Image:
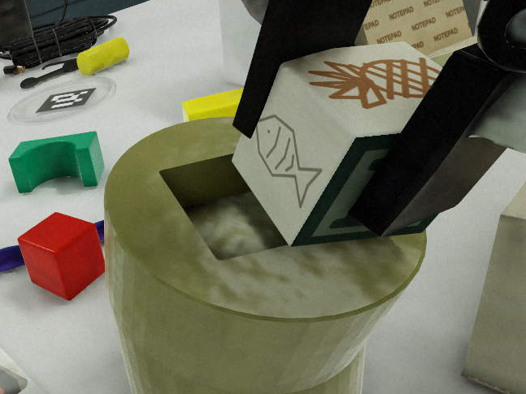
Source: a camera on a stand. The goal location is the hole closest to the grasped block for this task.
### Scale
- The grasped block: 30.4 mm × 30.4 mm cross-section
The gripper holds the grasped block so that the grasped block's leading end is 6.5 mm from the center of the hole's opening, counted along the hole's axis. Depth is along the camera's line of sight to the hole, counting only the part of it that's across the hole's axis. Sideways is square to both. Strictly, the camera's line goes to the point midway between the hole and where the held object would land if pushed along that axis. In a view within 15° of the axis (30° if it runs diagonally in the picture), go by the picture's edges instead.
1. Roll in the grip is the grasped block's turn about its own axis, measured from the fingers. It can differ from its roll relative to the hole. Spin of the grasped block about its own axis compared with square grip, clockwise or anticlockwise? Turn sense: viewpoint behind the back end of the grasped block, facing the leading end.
Clockwise

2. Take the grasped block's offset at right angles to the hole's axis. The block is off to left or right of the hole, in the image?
Right

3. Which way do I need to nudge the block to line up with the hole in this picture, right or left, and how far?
Left, 14 mm

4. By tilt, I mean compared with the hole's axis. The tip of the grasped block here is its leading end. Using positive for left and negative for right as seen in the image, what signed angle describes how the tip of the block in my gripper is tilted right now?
5.2°

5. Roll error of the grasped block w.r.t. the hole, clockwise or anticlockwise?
Clockwise

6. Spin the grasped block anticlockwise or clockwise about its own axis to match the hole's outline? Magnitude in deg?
4.7° anticlockwise
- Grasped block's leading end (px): [317, 194]
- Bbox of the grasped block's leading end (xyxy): [229, 149, 423, 249]
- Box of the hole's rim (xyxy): [157, 143, 359, 261]
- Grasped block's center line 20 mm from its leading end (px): [356, 126]
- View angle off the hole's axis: 47.8°
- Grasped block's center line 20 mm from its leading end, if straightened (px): [346, 126]
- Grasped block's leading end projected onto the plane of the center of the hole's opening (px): [309, 213]
